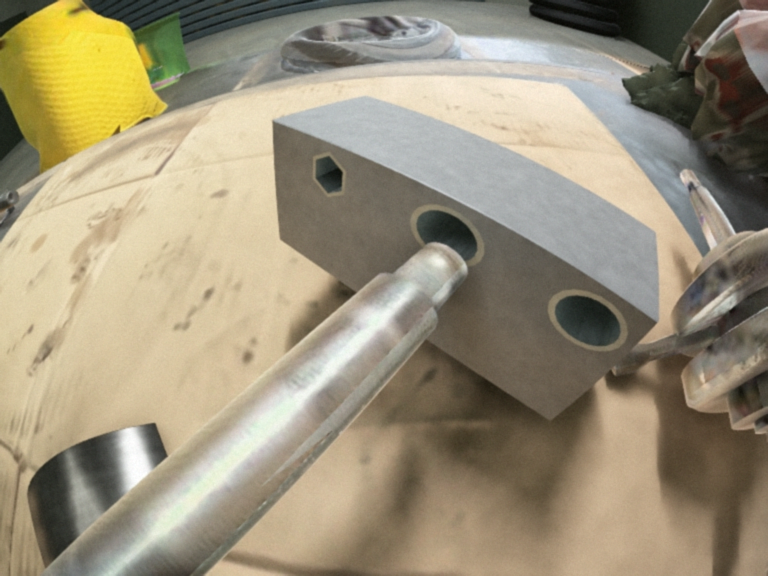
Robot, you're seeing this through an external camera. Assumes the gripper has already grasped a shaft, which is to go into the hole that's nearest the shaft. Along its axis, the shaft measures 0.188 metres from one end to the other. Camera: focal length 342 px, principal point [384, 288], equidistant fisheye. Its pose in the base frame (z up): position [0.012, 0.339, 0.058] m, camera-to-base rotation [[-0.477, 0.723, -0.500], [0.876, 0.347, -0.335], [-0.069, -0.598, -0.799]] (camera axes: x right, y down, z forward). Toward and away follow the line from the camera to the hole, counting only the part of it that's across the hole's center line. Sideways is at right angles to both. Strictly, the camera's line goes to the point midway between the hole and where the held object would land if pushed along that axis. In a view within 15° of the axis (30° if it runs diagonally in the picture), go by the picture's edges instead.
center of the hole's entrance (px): [445, 236]
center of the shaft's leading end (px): [445, 261]
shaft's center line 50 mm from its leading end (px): [280, 421]
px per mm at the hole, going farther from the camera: 3.1
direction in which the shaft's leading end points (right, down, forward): [0.61, -0.55, 0.57]
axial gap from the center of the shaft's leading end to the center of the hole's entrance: 5.8 mm
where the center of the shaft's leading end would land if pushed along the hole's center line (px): [456, 249]

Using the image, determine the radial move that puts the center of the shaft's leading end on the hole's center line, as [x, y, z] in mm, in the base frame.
[-1.0, -3.5, 2.3]

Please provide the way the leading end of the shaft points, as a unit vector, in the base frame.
[-0.97, 0.16, -0.17]

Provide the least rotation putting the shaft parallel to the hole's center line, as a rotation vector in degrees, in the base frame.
[0, -2, 1]

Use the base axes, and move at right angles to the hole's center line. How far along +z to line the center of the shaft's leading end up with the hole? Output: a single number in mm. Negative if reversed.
2.3

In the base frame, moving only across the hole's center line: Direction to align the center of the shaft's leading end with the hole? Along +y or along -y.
-y

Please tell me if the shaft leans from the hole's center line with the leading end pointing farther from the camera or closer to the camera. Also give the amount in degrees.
closer, 2.2°

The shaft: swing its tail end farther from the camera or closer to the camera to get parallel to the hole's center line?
closer
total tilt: 2.2°
